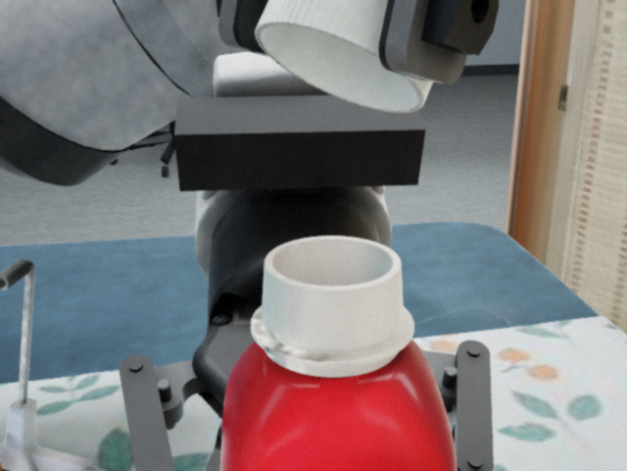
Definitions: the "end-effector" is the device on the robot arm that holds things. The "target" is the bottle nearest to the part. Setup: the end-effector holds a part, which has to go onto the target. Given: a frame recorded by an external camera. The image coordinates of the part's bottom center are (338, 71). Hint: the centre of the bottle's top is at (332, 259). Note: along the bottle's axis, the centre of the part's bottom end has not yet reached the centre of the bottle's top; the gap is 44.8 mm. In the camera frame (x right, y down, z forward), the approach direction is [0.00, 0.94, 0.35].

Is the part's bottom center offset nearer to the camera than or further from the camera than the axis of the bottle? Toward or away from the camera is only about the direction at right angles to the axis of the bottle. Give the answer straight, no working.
Further
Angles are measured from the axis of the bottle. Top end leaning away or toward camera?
away
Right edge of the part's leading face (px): (423, 105)
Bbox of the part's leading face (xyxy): [254, 22, 423, 113]
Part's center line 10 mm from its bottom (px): (355, 31)
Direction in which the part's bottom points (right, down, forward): [-0.39, 0.91, -0.10]
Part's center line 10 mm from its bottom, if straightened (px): (338, 24)
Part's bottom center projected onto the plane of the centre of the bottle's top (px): (336, 257)
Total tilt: 35°
